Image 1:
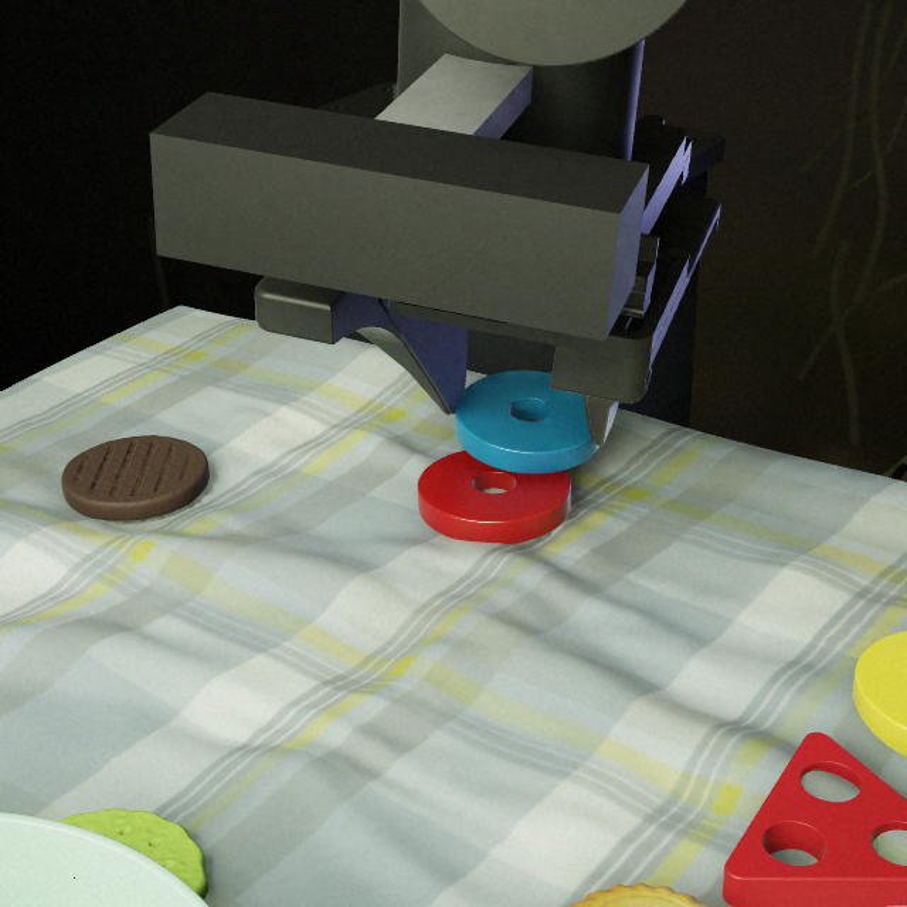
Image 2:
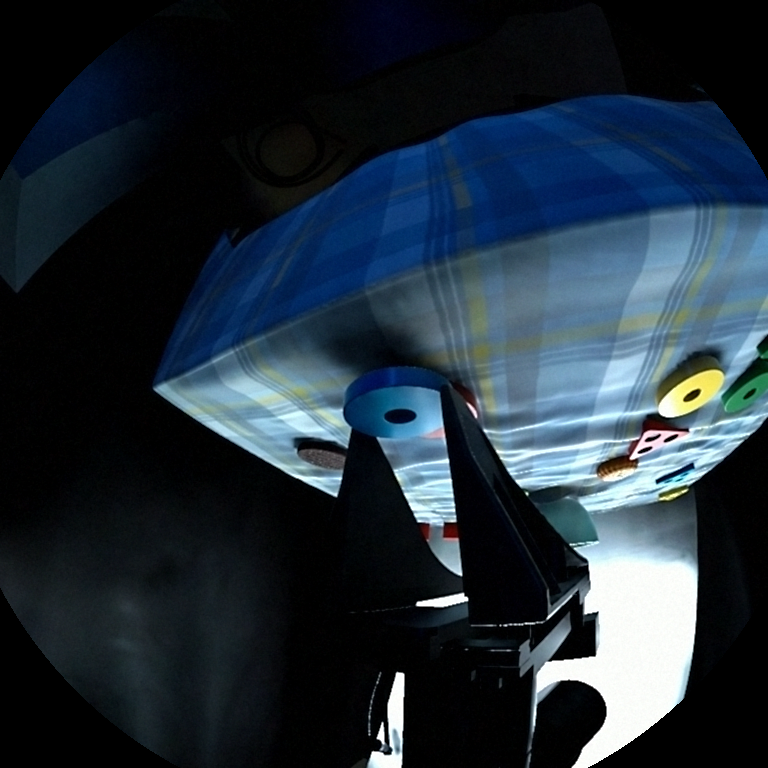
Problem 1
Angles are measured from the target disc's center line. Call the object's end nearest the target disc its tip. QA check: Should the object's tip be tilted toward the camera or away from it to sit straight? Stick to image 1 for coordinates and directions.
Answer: The tip should be tilted 7° toward the camera.

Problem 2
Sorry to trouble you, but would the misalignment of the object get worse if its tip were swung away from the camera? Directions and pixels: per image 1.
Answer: Yes

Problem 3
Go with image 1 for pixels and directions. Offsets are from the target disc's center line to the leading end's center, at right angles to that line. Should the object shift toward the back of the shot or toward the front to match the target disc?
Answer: Toward the front

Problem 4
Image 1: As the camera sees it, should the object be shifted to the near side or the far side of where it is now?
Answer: the near side

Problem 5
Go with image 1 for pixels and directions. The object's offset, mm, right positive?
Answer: 10.2 mm

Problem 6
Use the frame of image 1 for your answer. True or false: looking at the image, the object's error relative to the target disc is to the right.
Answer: True

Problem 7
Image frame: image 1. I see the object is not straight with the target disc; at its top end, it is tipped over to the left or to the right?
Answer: It is tipped to the right.
